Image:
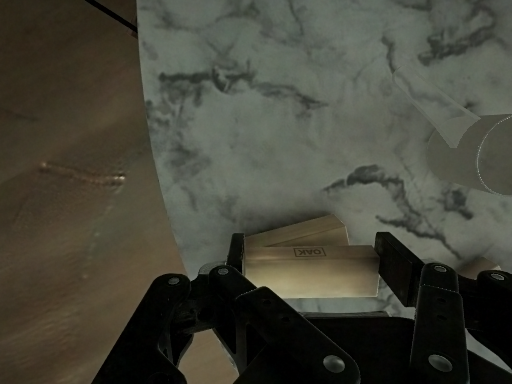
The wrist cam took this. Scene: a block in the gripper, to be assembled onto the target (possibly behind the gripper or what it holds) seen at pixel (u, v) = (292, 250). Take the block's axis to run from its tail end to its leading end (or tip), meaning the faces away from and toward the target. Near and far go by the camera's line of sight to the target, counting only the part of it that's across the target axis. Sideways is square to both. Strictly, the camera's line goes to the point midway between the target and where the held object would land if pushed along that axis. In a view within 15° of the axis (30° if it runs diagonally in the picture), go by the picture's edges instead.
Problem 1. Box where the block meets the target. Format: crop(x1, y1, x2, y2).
crop(210, 150, 430, 370)
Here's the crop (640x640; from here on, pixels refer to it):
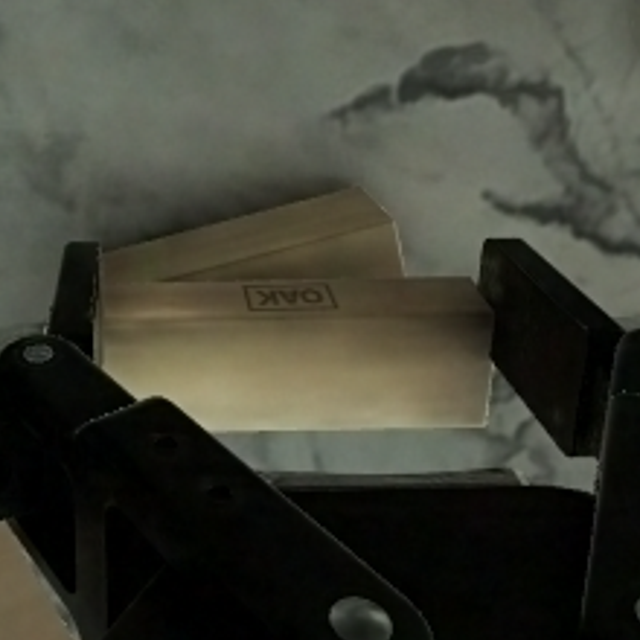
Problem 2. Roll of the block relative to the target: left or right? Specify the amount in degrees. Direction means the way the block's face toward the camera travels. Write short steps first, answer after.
Across its leading end, its midline runs from [95, 337] to [465, 330]
Matched to the target, that would run from [101, 373] to [464, 292]
So it's rolled about 13° right
So: Right, 13 degrees
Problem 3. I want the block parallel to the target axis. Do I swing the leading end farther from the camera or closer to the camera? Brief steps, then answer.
Leading end at [280, 333]
10 mm back along its center line: [289, 362]
If it were straight, that would be at [292, 358]
The difference has a component of 2.7 px farther from the camera
At about 4.67 px/mm, that's 2.7 / 4.67 = 0.6 mm
Its tail end leans asin(0.6 / 10) = 3° that way, so its leading end points closer to the camera
So: Farther
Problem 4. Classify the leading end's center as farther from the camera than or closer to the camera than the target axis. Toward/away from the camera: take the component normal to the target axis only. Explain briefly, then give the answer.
Leading end at [280, 333], target at [238, 293]
Gap along the axis ≈ 14.9 mm
Pushed straight on, it lands at [265, 302]
Its miss has a component of 19.0 px farther from the camera
Scale that way ≈ 4.17 px/mm
Offset = 19.0 / 4.17 = 4.6 mm
So: Farther
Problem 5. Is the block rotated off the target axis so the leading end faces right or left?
Right
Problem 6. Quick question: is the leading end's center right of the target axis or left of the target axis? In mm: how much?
Right, 4.6 mm
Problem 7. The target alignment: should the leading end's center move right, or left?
Left
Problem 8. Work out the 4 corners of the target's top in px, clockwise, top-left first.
[65, 305], [396, 218], [408, 281], [83, 366]
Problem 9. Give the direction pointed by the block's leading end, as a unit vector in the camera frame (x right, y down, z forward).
[-0.01, -0.31, 0.95]
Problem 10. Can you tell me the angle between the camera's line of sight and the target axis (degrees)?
26 degrees
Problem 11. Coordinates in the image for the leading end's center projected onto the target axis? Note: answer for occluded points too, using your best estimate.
[251, 324]
